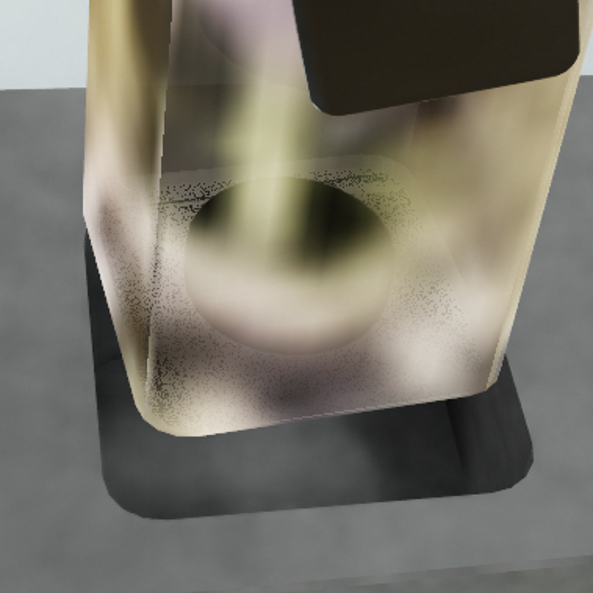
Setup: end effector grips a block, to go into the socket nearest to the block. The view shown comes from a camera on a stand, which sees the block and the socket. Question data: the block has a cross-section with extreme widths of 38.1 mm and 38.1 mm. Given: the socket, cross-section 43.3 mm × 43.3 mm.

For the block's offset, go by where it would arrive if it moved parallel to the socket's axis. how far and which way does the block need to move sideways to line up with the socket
2.2 mm right
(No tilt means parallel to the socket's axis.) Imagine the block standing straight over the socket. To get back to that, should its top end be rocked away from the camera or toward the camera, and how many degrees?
Toward the camera, 2 degrees.
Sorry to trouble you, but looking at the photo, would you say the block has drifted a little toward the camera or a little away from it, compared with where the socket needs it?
away
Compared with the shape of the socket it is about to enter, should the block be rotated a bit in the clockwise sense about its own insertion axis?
Yes
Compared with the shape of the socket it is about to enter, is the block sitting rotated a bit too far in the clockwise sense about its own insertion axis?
No
